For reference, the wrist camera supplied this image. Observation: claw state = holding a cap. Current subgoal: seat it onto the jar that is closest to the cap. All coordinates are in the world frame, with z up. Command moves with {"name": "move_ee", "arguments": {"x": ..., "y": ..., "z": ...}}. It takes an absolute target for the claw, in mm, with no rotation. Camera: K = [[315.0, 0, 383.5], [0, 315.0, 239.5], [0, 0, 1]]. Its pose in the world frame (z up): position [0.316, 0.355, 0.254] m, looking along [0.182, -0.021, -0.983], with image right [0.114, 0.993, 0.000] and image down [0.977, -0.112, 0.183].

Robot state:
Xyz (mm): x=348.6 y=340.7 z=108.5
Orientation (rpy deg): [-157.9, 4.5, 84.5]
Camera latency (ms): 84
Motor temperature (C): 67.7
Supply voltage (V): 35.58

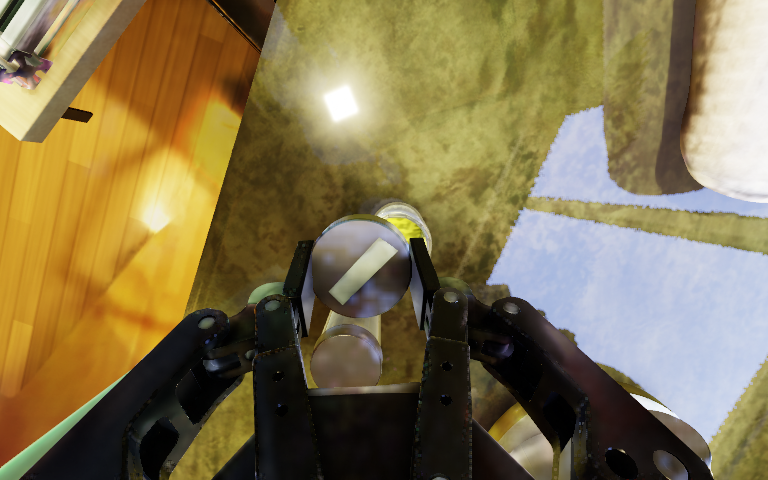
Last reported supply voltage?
35.58 V
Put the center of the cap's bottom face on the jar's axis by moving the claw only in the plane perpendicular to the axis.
{"name": "move_ee", "arguments": {"x": 351.6, "y": 358.0, "z": 108.5}}
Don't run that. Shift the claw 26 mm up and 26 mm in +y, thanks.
{"name": "move_ee", "arguments": {"x": 348.6, "y": 366.7, "z": 134.5}}
